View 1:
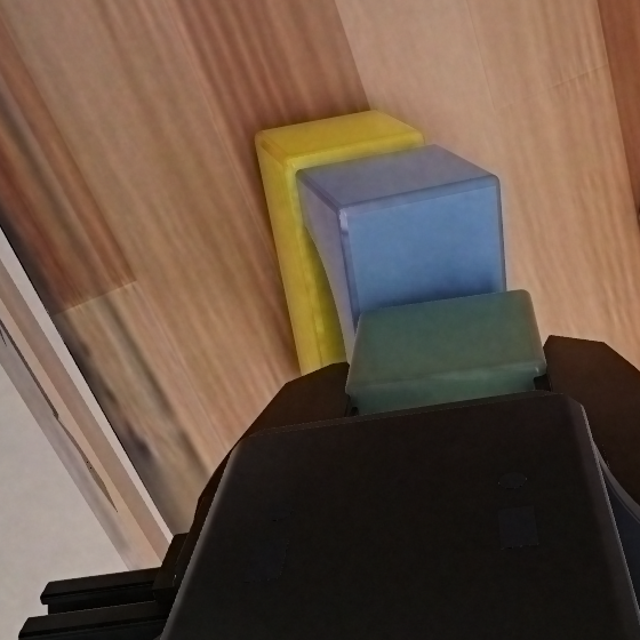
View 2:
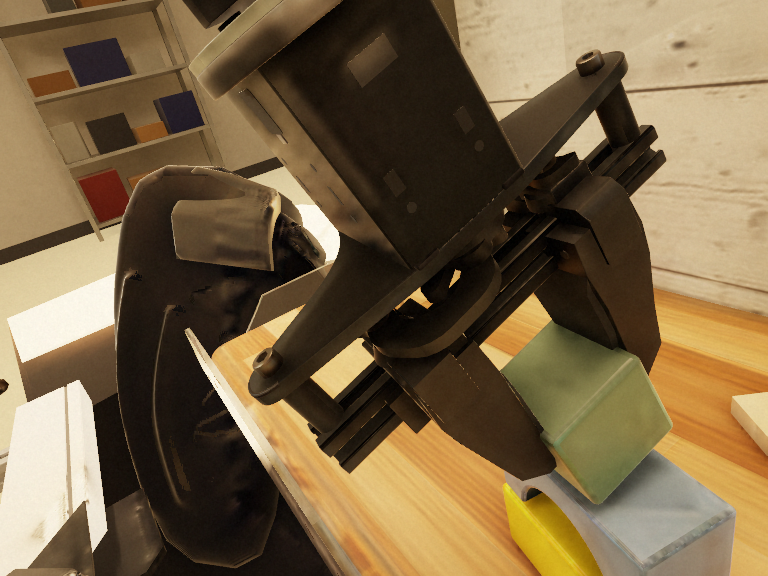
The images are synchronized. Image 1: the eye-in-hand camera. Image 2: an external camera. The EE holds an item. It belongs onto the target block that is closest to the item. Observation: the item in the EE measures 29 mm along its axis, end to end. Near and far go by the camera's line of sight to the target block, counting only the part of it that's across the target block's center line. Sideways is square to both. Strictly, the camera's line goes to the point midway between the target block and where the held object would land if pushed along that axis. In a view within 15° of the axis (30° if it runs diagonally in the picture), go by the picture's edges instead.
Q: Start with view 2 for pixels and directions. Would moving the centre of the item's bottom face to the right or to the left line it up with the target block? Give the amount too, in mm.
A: left, 0.2 mm
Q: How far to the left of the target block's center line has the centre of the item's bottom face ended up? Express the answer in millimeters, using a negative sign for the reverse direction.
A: -0.2
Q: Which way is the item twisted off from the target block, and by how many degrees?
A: Counterclockwise, 3°
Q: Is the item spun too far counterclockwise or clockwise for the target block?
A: Counterclockwise
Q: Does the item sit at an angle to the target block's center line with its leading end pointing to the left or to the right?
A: right
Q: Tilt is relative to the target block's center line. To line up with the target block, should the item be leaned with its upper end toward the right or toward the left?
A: Its upper end should be leaned toward the right.
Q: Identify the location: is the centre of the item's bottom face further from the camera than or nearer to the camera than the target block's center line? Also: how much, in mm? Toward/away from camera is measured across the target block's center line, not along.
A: nearer, 0.2 mm
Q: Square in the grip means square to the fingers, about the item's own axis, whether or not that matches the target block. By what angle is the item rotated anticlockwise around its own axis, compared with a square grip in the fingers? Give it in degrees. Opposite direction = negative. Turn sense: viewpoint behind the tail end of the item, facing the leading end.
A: -1
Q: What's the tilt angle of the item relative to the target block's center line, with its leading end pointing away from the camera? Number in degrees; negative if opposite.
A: 14
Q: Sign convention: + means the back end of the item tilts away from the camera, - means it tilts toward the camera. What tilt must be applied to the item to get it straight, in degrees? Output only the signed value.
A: +14
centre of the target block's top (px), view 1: [439, 353]
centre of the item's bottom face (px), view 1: [455, 371]
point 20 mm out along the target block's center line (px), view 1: [485, 400]
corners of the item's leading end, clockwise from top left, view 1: [358, 308], [529, 285], [545, 430], [387, 451]
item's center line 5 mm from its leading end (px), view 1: [455, 384]
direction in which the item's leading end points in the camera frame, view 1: [-0.03, -0.46, 0.89]
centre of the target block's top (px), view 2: [596, 456]
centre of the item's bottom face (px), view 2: [595, 437]
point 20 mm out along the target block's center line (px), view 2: [592, 400]
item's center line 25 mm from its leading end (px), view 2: [559, 382]
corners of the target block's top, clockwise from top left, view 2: [492, 418], [566, 382], [740, 508], [642, 569]
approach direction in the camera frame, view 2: [0.23, 0.88, 0.42]
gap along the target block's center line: 7.4 mm
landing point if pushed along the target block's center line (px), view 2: [596, 456]
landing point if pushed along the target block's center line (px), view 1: [439, 355]
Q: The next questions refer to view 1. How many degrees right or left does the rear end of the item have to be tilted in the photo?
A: 18° right.
